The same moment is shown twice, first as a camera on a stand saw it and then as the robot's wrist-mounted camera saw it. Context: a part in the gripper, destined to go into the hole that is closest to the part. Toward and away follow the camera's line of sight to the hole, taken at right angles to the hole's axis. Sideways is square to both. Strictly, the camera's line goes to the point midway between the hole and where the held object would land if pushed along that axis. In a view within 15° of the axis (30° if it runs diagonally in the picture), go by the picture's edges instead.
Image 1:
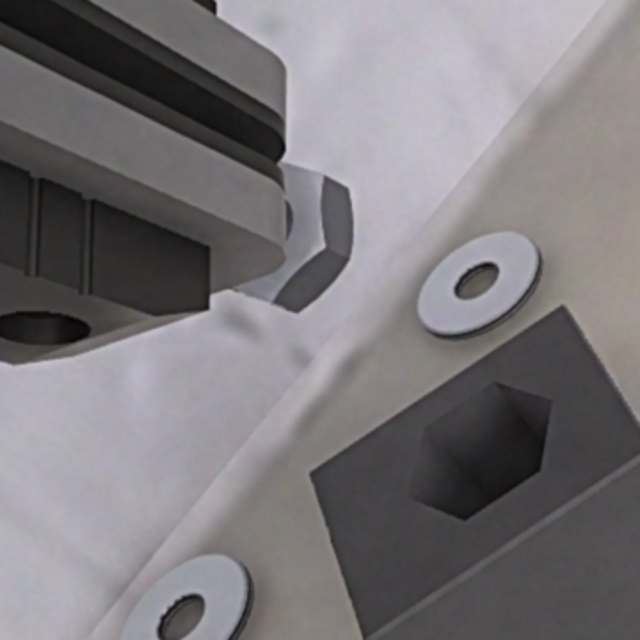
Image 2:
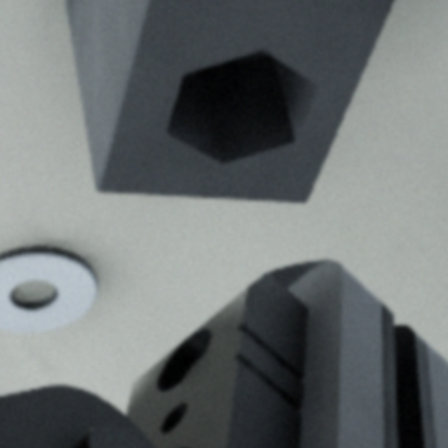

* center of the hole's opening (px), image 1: (480, 448)
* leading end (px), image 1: (301, 244)
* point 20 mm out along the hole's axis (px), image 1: (368, 317)
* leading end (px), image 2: (311, 311)
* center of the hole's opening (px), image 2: (241, 109)
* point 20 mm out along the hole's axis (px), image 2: (275, 248)
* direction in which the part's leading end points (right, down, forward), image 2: [0.04, -0.62, 0.78]
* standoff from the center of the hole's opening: 2.87 cm
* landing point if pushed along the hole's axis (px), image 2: (259, 106)
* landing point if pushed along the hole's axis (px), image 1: (469, 440)
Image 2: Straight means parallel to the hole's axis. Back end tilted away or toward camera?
toward
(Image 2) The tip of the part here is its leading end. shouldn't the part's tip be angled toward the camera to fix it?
yes
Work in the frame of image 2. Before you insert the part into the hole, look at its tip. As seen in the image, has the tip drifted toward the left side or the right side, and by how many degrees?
The right side, 9 degrees
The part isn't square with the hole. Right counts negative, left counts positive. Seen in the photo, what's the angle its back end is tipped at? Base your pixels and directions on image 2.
9°
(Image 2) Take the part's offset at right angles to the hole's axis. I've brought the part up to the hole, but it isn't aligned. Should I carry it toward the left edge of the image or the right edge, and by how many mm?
The left edge, 2.0 mm
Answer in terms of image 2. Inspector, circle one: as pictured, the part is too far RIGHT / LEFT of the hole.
Right
